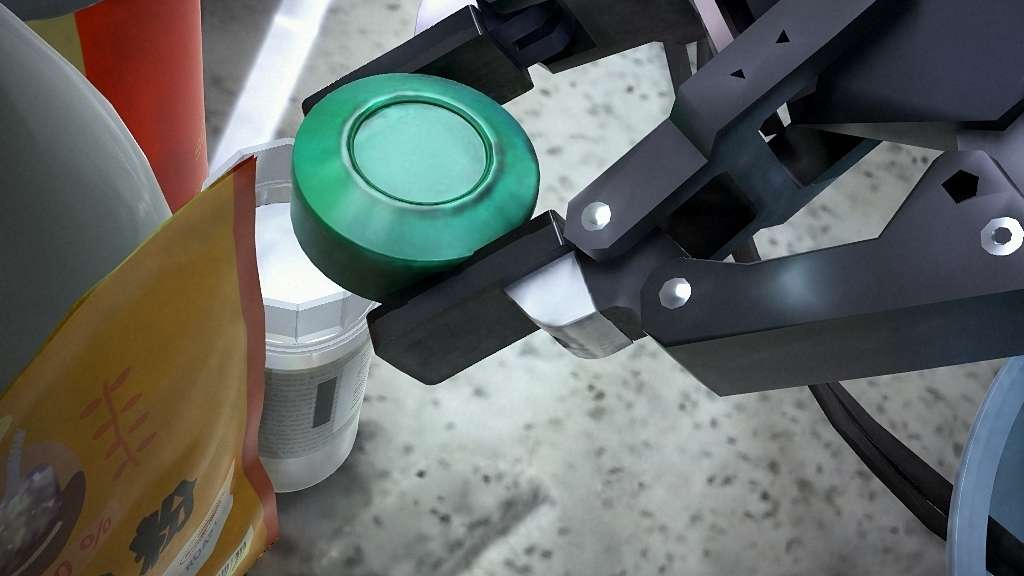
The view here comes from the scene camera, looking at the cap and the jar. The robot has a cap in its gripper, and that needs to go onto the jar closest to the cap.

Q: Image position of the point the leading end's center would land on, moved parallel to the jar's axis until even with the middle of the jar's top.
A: [401, 245]
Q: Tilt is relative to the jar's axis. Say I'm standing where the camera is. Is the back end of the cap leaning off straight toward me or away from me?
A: Away
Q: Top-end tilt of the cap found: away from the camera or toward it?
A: The top end is tilted 8° away from the camera.
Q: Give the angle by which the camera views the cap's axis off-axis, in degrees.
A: 37
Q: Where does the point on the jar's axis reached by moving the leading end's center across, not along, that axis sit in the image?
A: [294, 190]
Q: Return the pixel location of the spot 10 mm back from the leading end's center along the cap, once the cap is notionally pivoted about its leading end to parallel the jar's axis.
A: [412, 188]
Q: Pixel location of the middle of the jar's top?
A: [292, 220]
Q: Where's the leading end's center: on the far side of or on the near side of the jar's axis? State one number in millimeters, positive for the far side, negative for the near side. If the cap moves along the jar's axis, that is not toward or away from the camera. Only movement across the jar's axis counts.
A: -2.3
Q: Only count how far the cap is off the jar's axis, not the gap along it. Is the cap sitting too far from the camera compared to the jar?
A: No
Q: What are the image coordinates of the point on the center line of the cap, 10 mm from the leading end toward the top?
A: [412, 181]
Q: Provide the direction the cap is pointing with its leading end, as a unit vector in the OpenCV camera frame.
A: [-0.15, 0.56, 0.81]
